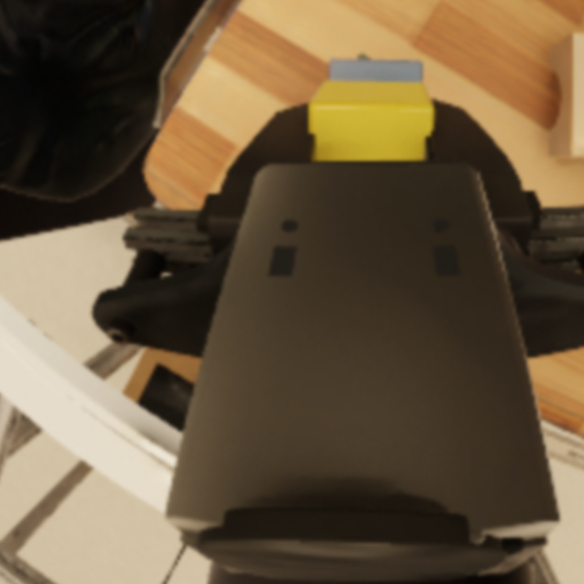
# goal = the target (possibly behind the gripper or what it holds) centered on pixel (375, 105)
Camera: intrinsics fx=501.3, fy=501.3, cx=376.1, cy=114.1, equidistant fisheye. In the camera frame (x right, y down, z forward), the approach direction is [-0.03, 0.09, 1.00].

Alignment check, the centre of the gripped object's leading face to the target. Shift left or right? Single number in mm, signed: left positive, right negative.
-1
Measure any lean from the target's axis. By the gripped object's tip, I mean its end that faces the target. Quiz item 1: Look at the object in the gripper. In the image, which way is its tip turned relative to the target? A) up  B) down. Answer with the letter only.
A
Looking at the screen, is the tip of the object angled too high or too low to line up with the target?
Too high
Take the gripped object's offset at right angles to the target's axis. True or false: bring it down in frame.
False
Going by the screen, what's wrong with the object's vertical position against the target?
It's low
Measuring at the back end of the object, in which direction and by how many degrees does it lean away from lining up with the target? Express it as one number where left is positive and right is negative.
+3.2°
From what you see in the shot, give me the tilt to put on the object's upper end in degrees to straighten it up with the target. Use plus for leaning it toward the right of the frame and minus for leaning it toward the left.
3.2°
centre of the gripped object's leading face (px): (372, 130)
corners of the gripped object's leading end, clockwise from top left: (322, 79), (425, 81), (421, 179), (323, 177)
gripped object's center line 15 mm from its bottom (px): (370, 146)
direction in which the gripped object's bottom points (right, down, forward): [0.03, -0.24, 0.97]
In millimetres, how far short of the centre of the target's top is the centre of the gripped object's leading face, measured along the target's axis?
Unclear when looking along the axis: about 5 to 21 mm. A look from the side would settle it.
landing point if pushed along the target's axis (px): (372, 132)
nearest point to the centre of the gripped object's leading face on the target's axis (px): (375, 102)
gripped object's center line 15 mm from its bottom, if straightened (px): (374, 127)
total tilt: 19.8°
